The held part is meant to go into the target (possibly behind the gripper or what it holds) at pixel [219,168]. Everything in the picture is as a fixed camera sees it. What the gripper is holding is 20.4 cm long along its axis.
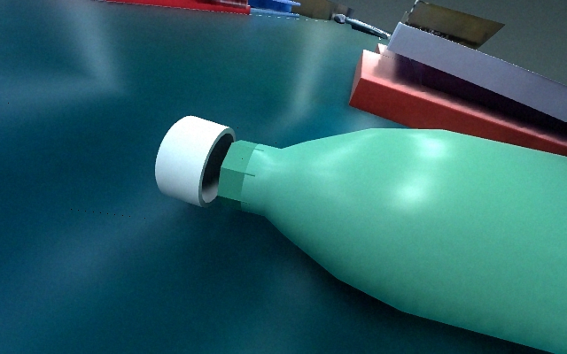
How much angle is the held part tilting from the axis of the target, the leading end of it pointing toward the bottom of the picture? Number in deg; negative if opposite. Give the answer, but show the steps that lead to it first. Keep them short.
Leading end at [232, 172]
50 mm back along its center line: [366, 205]
If it were straight, that would be at [361, 213]
The difference has a component of 9.2 px toward the top of the picture
At about 2.78 px/mm, that's 9.2 / 2.78 = 3.3 mm
Its rear end leans asin(3.3 / 50) = 4° that way, so its leading end points toward the bottom of the picture
Final answer: +4
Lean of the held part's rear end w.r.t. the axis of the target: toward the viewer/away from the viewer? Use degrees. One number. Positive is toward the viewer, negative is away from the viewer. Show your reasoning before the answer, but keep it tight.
If it were straight, the held part would be seen about 75° from end-on
It's seen about 73° from end-on
Its rear end leans 75 - 73 = 2° toward the viewer, so its leading end points away from the viewer
Final answer: +2
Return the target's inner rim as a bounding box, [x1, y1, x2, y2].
[201, 133, 233, 202]
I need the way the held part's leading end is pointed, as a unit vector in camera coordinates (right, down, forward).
[-0.97, -0.24, 0.06]
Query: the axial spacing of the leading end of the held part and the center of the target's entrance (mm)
4.7 mm
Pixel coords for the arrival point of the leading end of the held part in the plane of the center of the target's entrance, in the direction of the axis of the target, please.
[220, 168]
